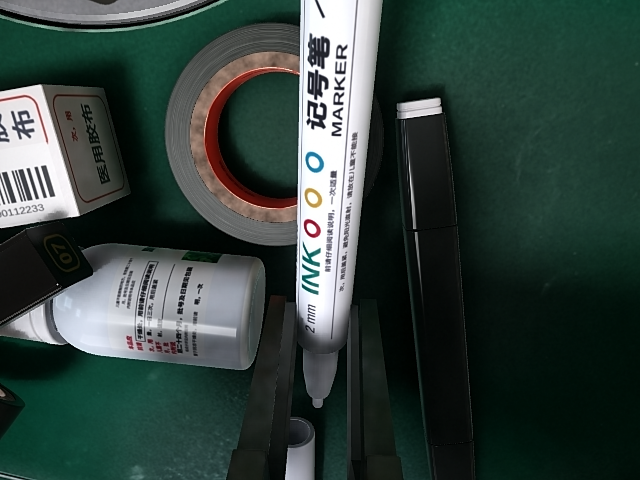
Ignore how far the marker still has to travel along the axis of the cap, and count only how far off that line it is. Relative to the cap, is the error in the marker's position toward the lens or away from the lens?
Toward the lens

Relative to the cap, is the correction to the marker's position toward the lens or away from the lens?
Away from the lens

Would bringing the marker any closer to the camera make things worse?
Yes

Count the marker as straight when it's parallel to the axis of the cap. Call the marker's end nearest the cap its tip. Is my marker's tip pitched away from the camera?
Yes.

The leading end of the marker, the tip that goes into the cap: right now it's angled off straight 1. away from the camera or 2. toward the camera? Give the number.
1

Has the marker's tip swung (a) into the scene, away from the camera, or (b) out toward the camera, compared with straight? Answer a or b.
a

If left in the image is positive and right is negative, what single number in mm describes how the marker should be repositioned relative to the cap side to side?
+8.2 mm

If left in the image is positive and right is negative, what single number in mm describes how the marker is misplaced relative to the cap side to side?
-8.2 mm

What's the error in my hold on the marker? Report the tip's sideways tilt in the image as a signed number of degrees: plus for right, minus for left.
-2°

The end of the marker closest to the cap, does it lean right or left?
It leans left.

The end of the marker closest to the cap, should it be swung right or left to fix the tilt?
It should be swung right.
